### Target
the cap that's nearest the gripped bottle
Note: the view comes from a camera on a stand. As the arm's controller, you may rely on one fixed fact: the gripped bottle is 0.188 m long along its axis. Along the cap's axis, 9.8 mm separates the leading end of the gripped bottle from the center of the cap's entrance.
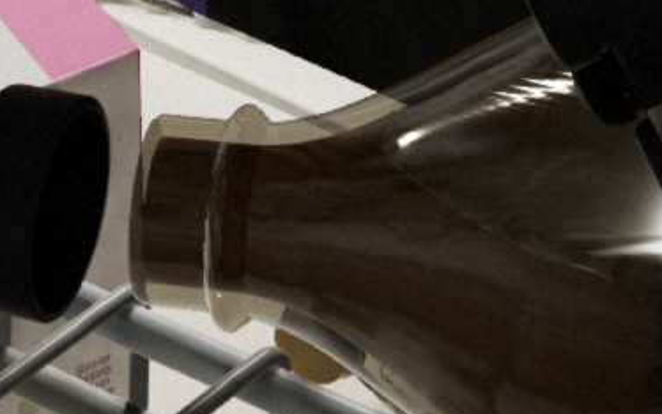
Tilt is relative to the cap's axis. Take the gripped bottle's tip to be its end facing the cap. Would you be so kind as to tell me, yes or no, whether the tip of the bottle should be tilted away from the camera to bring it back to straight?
Yes
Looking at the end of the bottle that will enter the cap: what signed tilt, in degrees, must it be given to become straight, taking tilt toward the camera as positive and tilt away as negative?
-6.6°
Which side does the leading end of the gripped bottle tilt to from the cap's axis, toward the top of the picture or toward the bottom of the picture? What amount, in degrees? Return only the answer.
5.7 degrees down
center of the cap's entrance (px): x=69, y=210
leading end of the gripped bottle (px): x=145, y=208
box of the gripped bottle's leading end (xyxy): [126, 112, 164, 304]
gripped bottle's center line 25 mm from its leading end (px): x=339, y=227
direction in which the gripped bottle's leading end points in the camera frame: [-0.97, -0.09, 0.22]
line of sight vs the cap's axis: 71.8 degrees
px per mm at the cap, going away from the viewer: 2.4
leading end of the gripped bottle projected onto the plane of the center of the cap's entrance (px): x=74, y=194
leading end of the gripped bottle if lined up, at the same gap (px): x=141, y=224
